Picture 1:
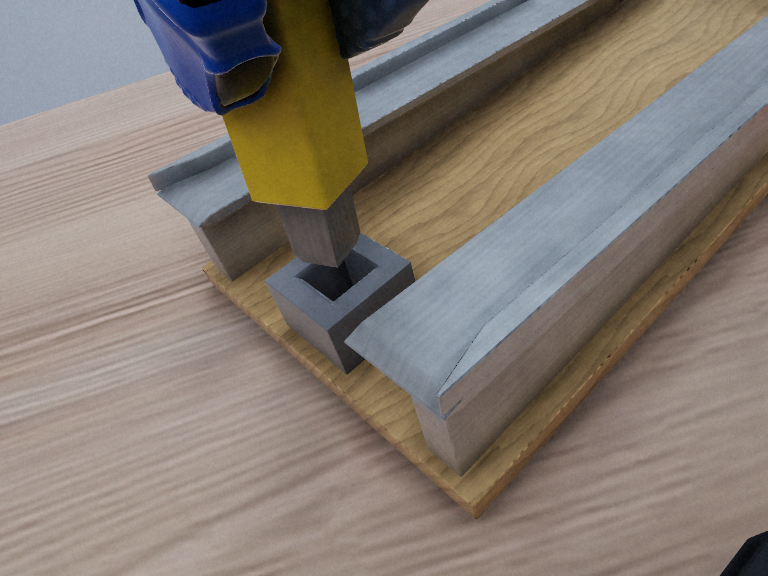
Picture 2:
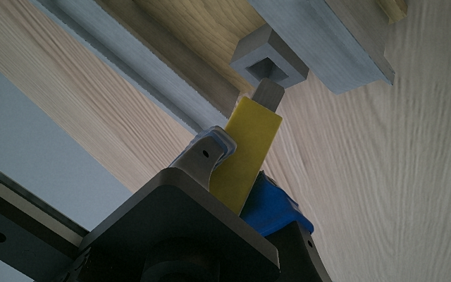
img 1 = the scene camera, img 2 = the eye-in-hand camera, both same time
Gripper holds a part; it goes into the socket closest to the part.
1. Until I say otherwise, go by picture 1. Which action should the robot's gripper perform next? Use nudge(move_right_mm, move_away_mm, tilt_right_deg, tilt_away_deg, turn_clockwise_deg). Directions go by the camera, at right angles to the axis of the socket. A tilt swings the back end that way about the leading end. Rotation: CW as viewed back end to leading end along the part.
nudge(-0.3, 5.3, -5, -5, 24)
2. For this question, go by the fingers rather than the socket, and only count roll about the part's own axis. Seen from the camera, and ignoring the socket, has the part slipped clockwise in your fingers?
No
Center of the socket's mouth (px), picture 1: [335, 271]
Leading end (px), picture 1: [330, 253]
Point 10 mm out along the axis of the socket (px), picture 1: [324, 242]
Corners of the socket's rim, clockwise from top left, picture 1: [296, 276], [339, 243], [376, 266], [331, 301]
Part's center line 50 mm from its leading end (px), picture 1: [270, 32]
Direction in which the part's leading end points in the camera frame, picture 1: [0.16, 0.76, 0.63]
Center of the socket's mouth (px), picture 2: [266, 72]
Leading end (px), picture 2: [271, 87]
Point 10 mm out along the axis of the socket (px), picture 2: [261, 87]
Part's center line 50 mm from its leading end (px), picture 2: [228, 172]
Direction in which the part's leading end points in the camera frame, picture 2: [0.41, -0.76, 0.51]
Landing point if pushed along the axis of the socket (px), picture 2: [276, 71]
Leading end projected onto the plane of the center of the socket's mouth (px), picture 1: [341, 283]
